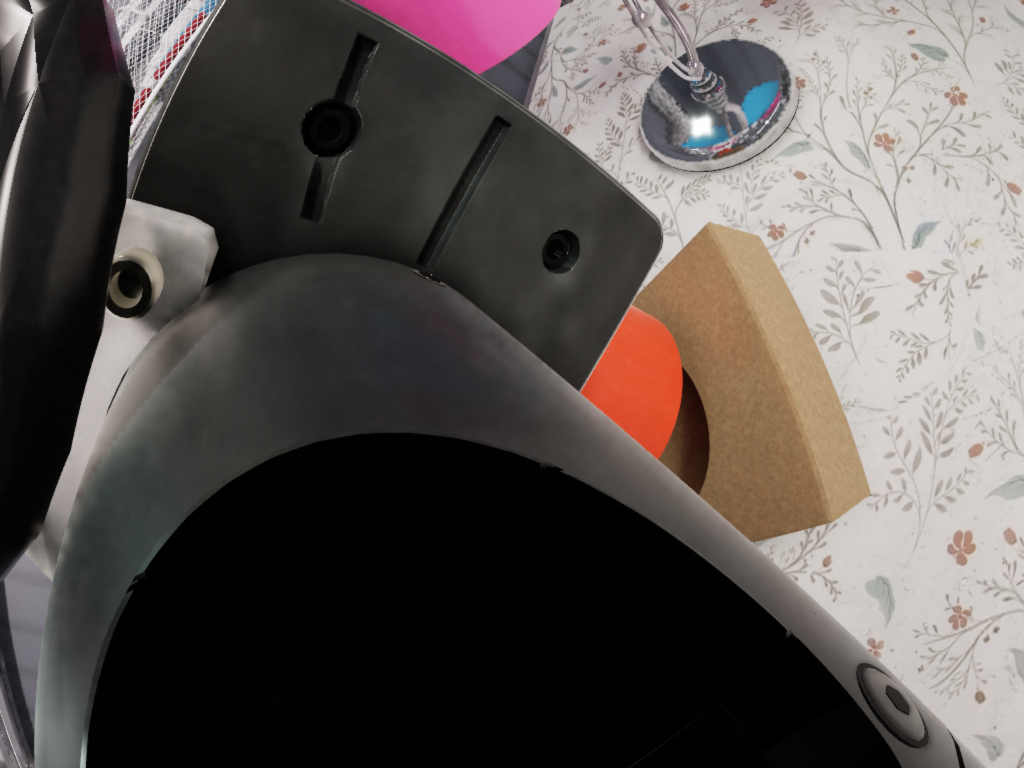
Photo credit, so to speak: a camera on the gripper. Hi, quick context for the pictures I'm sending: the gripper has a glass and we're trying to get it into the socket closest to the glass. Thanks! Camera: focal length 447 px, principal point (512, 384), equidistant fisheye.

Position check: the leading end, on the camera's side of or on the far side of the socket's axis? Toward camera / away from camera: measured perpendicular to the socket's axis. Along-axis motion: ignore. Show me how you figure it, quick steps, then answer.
Leading end at (603, 405), socket at (640, 435)
Gap along the axis ≈ 26.6 mm
Pushed straight in, it lands at (651, 399)
Its miss has a component of 15.9 px towards the camera
Scale that way ≈ 1.43 px/mm
Offset = 15.9 / 1.43 = 11.1 mm
=> Camera's side

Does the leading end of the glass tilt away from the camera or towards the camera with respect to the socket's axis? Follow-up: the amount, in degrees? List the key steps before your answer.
Leading end at (603, 405)
10 mm back along its center line: (585, 398)
If it were straight, that would be at (583, 407)
The difference has a component of 1.8 px towards the camera
At about 1.39 px/mm, that's 1.8 / 1.39 = 1.3 mm
Its rear end leans asin(1.3 / 10) = 7° that way, so its leading end points away from the camera
=> Away, 7 degrees

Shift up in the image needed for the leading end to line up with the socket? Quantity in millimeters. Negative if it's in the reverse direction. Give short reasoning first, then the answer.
Leading end at (603, 405), socket at (640, 435)
Gap along the axis ≈ 26.6 mm
Pushed straight in, it lands at (651, 399)
Its miss has a component of 34.2 px up in the image
Scale that way ≈ 2.21 px/mm
Offset = 34.2 / 2.21 = 15.5 mm
=> -15.5
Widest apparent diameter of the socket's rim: 183 px
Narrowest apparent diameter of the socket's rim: 118 px
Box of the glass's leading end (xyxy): [542, 312, 683, 505]
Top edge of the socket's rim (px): (626, 345)
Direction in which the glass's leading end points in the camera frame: [0.83, 0.31, 0.46]
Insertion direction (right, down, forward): [0.91, -0.07, 0.41]
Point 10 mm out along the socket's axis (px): (623, 438)
